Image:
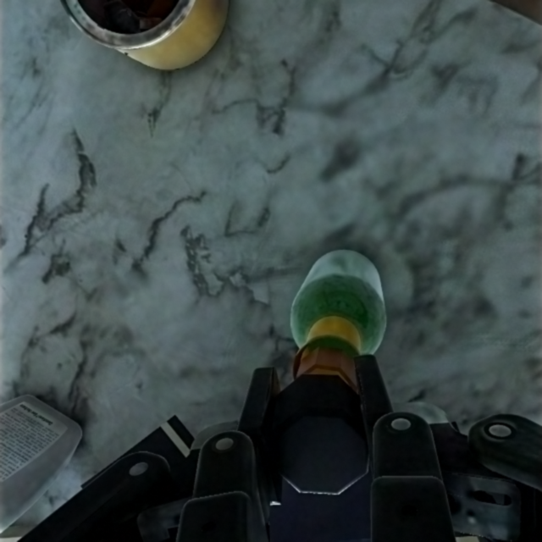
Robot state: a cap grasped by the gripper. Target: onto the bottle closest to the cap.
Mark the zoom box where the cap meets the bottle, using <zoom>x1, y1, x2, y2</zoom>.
<zoom>220, 320, 400, 500</zoom>
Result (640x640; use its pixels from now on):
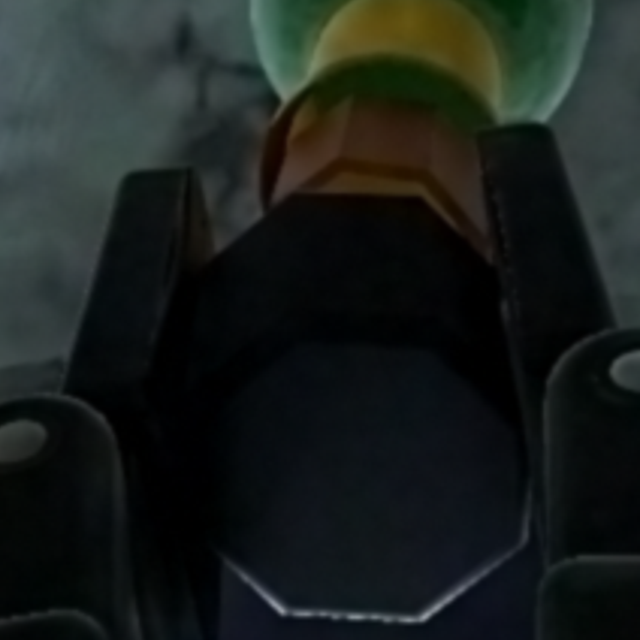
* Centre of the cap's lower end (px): [351, 320]
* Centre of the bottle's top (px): [372, 265]
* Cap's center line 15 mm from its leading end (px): [355, 427]
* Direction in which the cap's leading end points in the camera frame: [0.07, -0.26, 0.96]
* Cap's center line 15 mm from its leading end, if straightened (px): [334, 412]
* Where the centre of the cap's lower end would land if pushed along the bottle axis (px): [367, 232]
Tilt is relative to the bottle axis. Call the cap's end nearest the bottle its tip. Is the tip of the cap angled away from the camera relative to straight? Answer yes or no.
no
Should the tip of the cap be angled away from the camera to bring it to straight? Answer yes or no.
yes
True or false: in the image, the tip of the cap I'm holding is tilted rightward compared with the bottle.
False
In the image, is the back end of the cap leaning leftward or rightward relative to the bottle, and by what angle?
Rightward, 7°
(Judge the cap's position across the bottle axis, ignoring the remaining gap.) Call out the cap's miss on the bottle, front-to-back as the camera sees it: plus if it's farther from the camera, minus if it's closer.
-3.1 mm
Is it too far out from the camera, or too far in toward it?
Too far in toward the camera, 3.1 mm.
